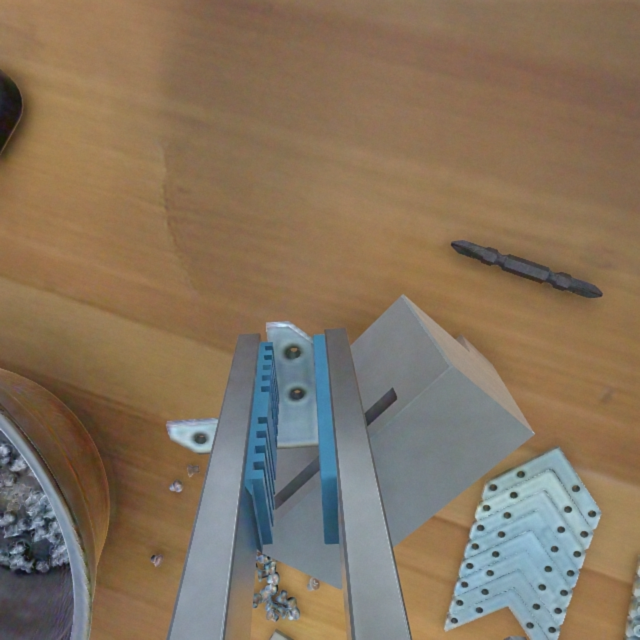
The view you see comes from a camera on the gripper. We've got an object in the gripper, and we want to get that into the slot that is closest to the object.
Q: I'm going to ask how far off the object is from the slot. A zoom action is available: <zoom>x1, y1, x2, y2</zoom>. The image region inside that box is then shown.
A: <zoom>140, 310, 470, 640</zoom>
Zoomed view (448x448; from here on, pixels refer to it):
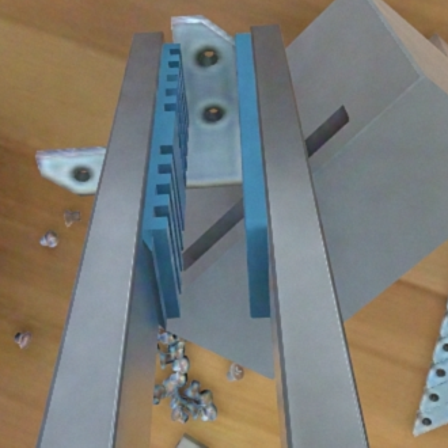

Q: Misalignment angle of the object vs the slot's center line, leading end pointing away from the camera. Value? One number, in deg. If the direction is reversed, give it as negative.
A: 0

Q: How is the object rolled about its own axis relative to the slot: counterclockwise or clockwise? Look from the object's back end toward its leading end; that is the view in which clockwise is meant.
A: clockwise

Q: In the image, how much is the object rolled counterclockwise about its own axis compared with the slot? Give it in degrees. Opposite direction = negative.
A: -7

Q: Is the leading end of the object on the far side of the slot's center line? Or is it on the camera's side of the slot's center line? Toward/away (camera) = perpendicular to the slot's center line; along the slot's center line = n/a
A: far side

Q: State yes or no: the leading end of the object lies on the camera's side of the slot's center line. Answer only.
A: no

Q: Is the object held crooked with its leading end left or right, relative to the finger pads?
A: right
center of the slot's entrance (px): [260, 191]
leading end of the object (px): [248, 182]
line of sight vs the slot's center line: 57°
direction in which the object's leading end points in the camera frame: [0.73, 0.55, 0.40]
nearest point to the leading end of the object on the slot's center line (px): [258, 189]
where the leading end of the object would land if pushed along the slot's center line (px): [250, 183]
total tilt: 1°
